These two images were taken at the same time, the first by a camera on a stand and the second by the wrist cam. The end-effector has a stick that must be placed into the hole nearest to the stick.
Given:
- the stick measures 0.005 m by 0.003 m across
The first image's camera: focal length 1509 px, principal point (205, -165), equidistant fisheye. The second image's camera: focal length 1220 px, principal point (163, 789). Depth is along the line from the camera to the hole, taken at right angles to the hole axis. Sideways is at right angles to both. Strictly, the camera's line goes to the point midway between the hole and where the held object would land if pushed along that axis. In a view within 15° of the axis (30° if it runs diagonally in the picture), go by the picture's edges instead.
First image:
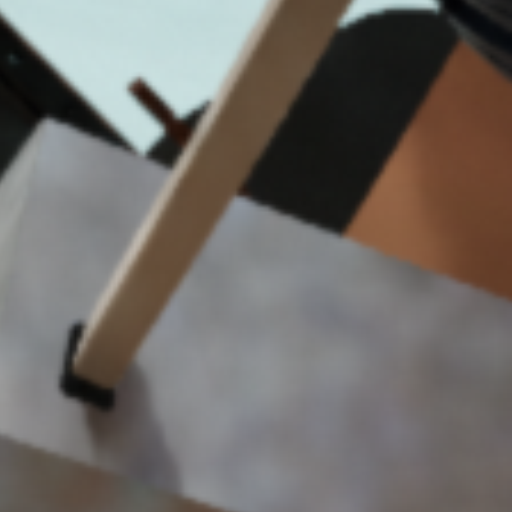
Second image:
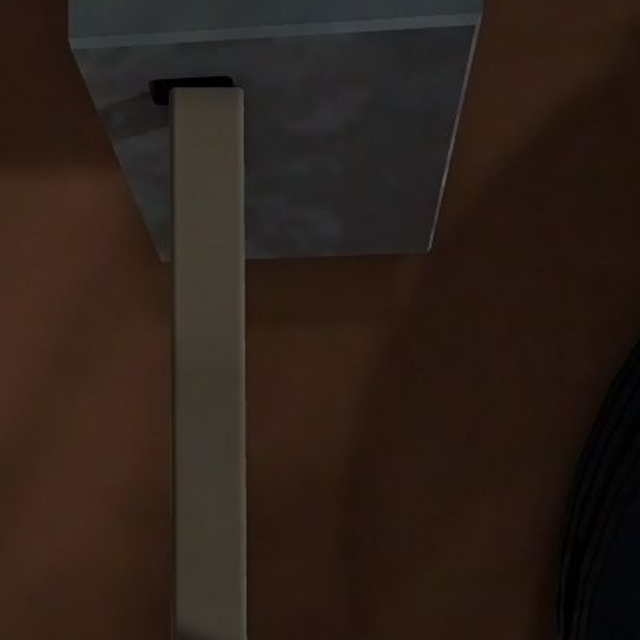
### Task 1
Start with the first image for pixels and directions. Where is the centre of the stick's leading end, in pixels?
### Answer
(102, 351)
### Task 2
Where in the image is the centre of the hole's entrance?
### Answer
(92, 365)
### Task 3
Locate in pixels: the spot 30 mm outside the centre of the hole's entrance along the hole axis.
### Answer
(338, 96)
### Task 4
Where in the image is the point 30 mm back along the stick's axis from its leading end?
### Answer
(285, 40)
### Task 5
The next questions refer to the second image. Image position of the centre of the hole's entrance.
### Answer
(192, 90)
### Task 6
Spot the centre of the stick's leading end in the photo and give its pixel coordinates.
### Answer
(205, 100)
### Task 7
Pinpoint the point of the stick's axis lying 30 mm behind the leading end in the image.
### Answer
(208, 537)
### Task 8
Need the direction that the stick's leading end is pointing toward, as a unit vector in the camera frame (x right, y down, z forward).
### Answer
[0.00, -1.00, 0.03]
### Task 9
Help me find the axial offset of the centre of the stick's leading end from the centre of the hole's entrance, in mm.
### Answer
1 mm
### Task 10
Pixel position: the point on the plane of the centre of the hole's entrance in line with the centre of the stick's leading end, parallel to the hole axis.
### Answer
(206, 92)
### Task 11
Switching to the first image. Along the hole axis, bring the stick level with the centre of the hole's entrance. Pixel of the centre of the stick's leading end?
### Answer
(98, 355)
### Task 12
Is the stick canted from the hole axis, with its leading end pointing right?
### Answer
yes
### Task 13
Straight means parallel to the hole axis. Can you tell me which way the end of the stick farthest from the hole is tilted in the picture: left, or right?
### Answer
Left
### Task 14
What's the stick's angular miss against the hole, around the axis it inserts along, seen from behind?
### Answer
8.1 degrees clockwise
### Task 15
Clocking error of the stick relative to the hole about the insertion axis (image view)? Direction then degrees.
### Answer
CW 8.1 deg
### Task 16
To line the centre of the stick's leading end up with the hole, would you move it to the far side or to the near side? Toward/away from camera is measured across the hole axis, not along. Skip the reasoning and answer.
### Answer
near side
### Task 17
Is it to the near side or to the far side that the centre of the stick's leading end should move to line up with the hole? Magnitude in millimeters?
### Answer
near side, 1 mm
